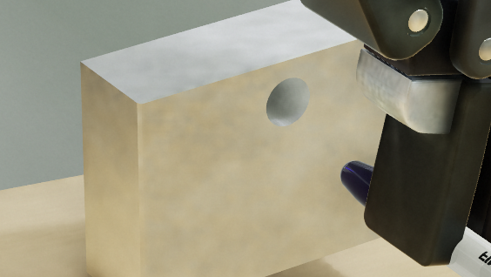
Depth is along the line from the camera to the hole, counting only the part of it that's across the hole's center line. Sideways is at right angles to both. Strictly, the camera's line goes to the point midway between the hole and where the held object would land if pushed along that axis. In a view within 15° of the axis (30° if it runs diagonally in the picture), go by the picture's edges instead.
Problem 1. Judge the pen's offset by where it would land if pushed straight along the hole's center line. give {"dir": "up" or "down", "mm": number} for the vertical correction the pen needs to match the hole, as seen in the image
{"dir": "up", "mm": 4.5}
